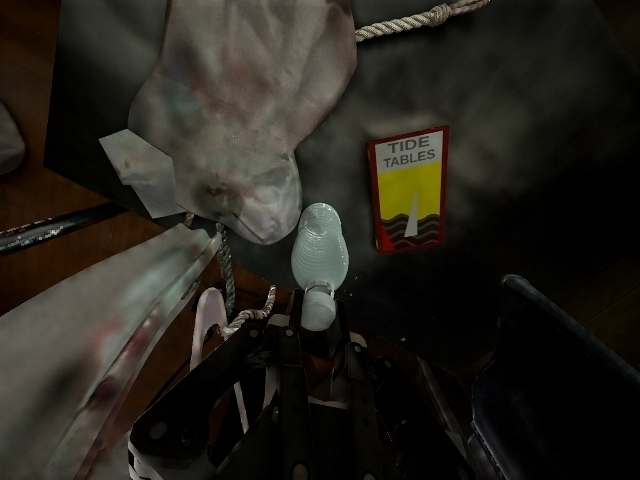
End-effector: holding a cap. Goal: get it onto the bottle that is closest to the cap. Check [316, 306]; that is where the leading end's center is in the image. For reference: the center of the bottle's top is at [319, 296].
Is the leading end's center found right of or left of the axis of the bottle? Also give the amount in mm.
Left, 2.9 mm
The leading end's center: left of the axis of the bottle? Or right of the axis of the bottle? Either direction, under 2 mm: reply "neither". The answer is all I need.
Left
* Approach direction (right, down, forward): [-0.01, -0.42, 0.91]
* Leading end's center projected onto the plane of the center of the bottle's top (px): [316, 296]
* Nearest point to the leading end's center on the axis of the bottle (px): [319, 306]
